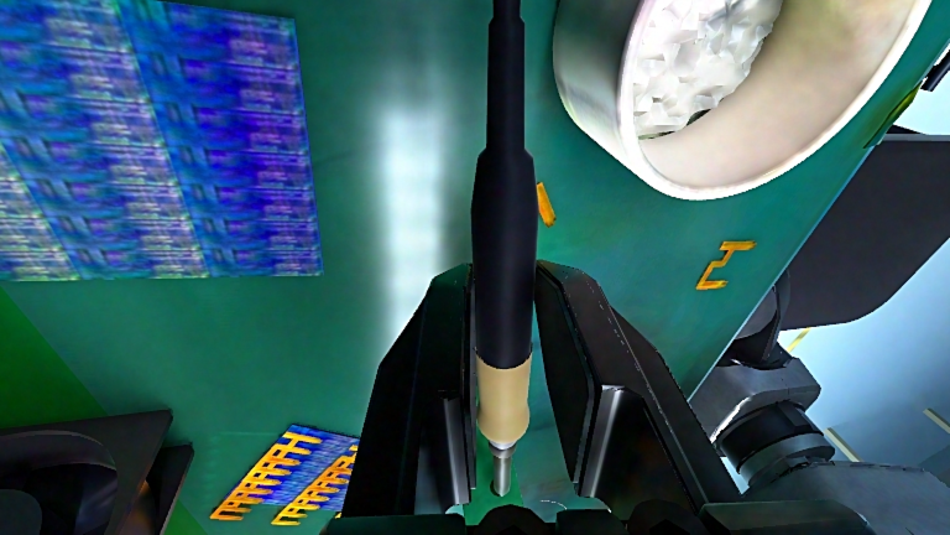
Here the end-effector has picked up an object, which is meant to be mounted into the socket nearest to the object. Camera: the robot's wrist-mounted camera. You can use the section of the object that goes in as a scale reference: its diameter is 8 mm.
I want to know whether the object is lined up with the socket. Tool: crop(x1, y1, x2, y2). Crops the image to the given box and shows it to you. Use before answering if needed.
crop(440, 405, 570, 535)
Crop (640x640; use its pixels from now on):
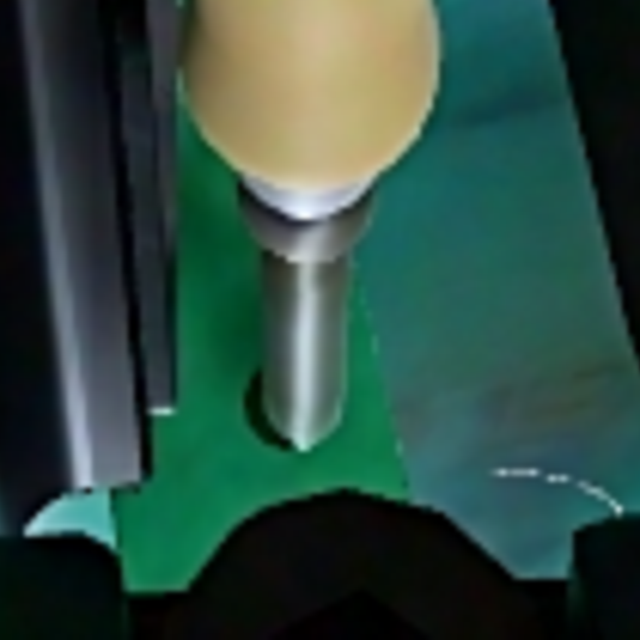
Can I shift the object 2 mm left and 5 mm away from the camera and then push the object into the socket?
No. Swing the object's back end 2.0° away from the camera, pivoting on its leading end. Then make that move, and guide it straight in.
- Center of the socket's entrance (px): (285, 403)
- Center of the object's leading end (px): (303, 443)
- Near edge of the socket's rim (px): (285, 449)
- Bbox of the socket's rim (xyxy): [243, 360, 327, 449]
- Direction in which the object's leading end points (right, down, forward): [0.04, 0.76, 0.65]
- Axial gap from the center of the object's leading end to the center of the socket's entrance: 2 mm
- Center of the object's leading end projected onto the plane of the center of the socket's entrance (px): (303, 451)
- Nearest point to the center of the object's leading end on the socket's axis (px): (285, 396)
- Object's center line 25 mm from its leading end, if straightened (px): (303, 335)
